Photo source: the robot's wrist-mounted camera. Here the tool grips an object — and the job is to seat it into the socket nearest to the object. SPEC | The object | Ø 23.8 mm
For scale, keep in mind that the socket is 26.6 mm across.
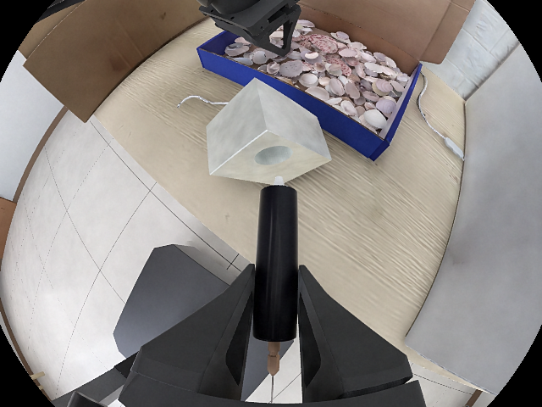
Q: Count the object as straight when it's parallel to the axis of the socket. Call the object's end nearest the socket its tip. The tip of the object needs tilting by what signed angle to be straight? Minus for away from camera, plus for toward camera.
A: +11°
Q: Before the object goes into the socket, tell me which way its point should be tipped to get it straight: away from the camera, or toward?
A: Toward
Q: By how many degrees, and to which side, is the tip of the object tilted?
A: 11° to the right
